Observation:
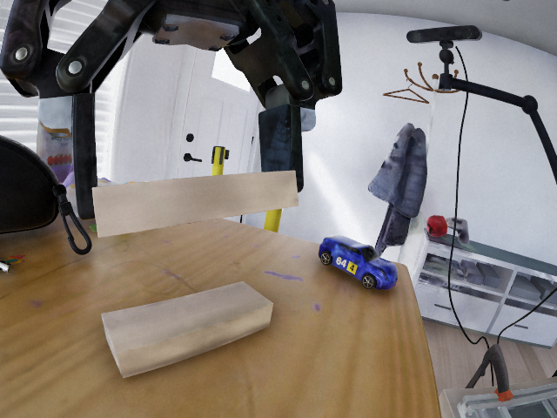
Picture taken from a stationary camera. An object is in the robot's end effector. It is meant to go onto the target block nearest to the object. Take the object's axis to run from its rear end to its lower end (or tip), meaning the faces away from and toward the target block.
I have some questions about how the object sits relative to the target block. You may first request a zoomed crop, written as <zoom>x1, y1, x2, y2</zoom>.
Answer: <zoom>60, 88, 390, 418</zoom>
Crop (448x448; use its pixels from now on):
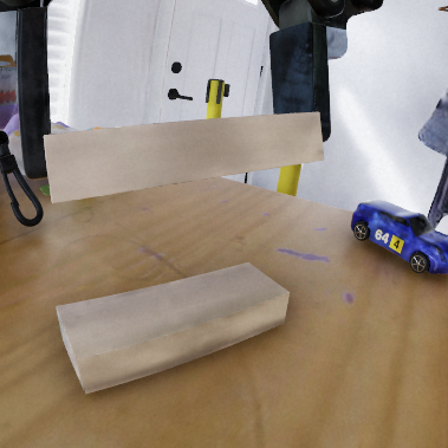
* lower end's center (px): (190, 177)
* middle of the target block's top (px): (178, 302)
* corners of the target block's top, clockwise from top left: (54, 305), (248, 261), (291, 292), (75, 360)
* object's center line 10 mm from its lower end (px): (186, 140)
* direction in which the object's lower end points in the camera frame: [0.10, 0.99, 0.08]
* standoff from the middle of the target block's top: 42.3 mm
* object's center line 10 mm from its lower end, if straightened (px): (194, 141)
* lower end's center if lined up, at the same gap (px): (184, 176)
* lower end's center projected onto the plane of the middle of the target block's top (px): (184, 304)
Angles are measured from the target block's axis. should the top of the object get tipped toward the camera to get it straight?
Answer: yes
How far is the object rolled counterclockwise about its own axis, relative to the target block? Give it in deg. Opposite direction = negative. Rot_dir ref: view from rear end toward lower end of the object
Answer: -7
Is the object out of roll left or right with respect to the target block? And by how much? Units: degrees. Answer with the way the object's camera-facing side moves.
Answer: left, 7°
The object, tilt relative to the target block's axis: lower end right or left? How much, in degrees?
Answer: right, 12°
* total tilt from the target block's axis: 17°
